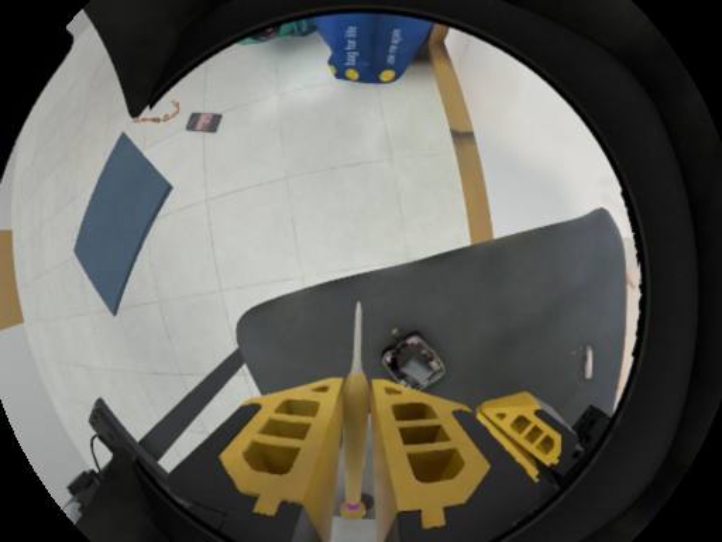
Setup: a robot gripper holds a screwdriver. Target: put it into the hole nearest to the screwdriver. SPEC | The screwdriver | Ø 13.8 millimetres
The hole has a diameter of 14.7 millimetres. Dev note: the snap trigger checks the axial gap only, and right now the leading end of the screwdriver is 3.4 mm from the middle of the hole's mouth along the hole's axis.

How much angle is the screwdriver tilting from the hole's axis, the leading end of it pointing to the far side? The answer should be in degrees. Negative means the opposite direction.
+6

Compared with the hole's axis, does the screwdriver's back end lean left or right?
right

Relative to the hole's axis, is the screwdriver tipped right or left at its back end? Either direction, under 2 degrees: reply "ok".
right

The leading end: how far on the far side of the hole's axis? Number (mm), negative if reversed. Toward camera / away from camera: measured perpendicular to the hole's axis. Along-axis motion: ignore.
-8
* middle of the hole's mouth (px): [361, 502]
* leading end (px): [352, 511]
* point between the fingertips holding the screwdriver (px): [356, 388]
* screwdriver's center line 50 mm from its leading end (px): [354, 464]
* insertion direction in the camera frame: [0.14, 0.98, 0.12]
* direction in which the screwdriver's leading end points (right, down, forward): [-0.03, 0.98, 0.19]
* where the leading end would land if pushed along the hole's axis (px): [353, 514]
